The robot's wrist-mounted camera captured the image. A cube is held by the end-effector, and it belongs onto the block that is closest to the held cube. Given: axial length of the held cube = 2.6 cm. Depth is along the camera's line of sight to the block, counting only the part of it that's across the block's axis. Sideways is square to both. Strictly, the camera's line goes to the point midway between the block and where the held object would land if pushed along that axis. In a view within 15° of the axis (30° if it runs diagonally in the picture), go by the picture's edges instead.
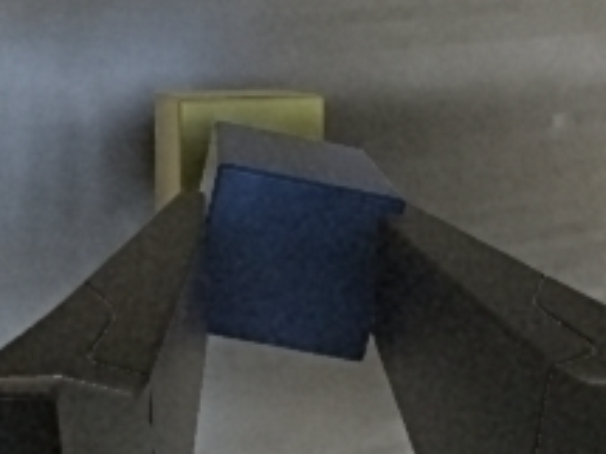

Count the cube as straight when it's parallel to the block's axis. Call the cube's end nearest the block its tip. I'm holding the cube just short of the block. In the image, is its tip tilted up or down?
Up
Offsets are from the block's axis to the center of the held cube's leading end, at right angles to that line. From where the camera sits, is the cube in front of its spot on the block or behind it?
behind
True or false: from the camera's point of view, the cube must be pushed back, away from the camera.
False
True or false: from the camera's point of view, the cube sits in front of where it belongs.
False
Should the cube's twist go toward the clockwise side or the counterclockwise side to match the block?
counterclockwise
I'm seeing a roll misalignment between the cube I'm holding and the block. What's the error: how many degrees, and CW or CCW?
12° CW
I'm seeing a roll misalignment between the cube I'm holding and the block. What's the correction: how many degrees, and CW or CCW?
12° CCW
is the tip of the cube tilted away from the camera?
yes
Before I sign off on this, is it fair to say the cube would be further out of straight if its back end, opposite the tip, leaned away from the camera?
No
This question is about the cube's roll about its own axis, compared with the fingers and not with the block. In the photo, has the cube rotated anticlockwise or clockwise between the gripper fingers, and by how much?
It has rotated 13° clockwise between the fingers.
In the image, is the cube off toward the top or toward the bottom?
Bottom
